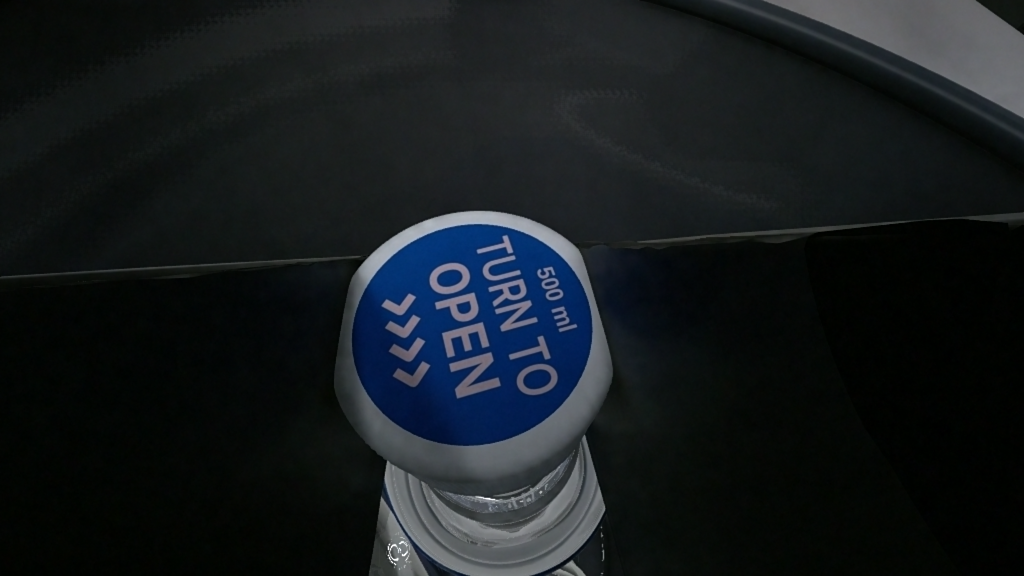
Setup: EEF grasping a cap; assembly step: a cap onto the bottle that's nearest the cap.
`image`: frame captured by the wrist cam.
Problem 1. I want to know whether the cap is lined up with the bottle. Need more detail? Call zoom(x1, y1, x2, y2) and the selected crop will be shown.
zoom(240, 136, 680, 576)
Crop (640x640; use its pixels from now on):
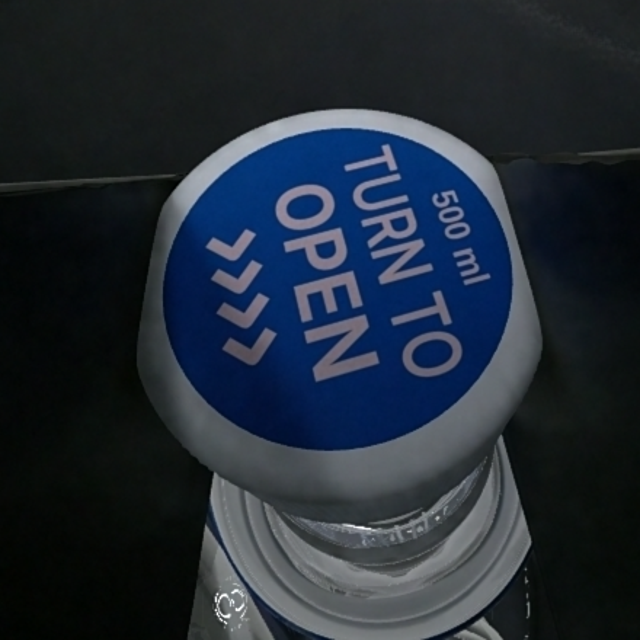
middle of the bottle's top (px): (370, 404)
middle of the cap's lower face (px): (354, 340)
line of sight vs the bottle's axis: 9 degrees
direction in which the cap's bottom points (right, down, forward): [0.01, 0.48, 0.88]
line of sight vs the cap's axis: 18 degrees

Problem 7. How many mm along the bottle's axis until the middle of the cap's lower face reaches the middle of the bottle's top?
Hard to tell when looking along the axis: about 6 to 17 mm. A side view would help.

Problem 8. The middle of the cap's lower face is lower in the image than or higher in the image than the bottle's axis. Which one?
higher

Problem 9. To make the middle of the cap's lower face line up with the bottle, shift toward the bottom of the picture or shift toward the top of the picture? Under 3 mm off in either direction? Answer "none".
down

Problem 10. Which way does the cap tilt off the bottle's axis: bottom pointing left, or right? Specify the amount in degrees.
right, 1 degree

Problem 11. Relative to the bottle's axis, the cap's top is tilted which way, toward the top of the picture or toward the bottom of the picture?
up
